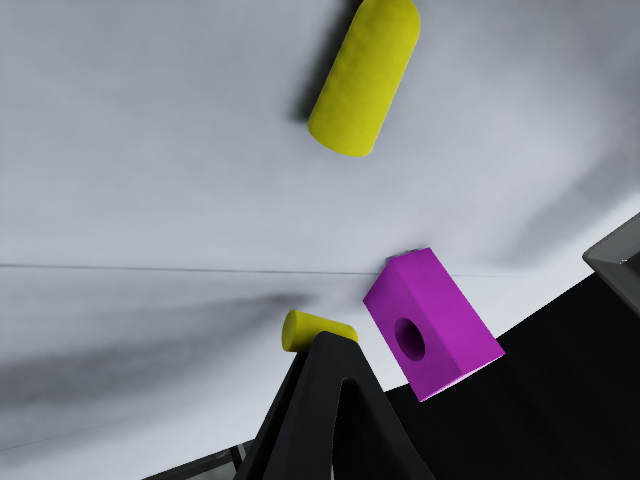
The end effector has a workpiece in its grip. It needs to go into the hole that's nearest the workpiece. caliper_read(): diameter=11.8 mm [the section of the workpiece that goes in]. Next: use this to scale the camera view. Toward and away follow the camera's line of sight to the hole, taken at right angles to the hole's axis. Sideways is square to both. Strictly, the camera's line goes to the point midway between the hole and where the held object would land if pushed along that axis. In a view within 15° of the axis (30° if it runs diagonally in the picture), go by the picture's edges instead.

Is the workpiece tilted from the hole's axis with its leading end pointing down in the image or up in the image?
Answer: Down
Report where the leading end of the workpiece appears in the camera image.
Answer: (356, 342)
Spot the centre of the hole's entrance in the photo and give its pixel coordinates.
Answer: (409, 339)
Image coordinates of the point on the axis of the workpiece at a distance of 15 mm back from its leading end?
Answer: (316, 334)
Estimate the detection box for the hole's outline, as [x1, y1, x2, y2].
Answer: [394, 317, 425, 361]
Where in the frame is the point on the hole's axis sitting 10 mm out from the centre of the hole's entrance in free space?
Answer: (386, 348)
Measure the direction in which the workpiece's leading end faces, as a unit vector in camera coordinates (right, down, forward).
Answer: [0.90, 0.25, 0.36]
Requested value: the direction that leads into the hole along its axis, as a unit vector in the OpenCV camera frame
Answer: [0.87, -0.21, 0.44]
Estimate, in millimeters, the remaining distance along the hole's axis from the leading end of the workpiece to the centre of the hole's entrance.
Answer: 21.2 mm
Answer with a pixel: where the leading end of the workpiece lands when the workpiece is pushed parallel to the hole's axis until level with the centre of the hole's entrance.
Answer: (405, 322)
